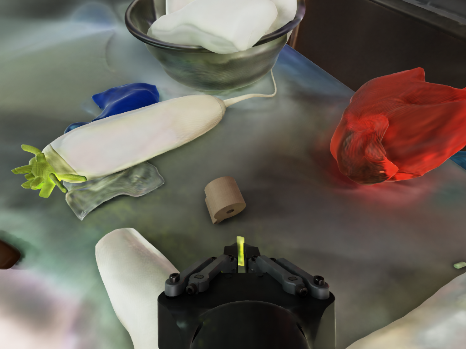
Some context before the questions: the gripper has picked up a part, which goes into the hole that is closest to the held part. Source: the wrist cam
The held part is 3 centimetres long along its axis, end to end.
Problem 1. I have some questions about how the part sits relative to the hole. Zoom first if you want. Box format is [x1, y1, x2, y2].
[190, 190, 290, 290]
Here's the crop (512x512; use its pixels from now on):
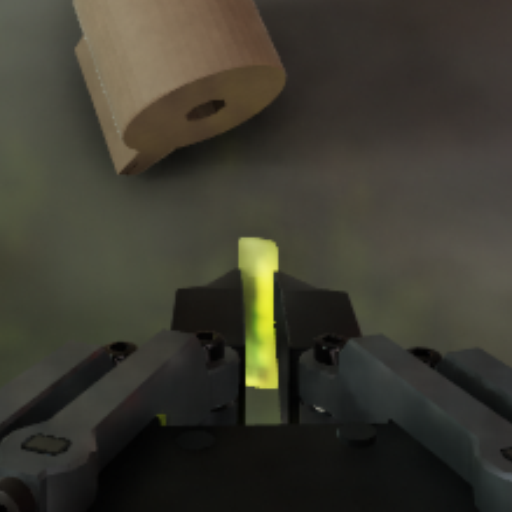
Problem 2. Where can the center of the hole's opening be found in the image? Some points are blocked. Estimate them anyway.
[205, 110]
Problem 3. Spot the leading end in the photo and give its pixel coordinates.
[256, 237]
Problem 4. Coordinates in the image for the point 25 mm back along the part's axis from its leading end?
[257, 362]
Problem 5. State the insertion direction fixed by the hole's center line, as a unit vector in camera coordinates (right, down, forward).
[-0.36, -0.80, 0.48]
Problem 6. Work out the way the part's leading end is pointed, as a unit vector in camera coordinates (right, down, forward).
[0.01, -0.87, 0.49]
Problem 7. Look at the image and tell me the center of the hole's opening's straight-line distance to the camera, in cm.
24.2 cm
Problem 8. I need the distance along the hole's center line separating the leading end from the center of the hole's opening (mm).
32 mm
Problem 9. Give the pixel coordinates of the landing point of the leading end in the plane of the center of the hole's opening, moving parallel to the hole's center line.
[203, 106]
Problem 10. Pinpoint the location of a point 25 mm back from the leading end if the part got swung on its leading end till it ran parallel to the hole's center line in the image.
[303, 352]
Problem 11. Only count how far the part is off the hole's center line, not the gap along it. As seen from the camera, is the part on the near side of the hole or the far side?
near
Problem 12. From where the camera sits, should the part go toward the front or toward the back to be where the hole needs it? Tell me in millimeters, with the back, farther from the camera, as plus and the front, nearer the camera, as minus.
+3 mm
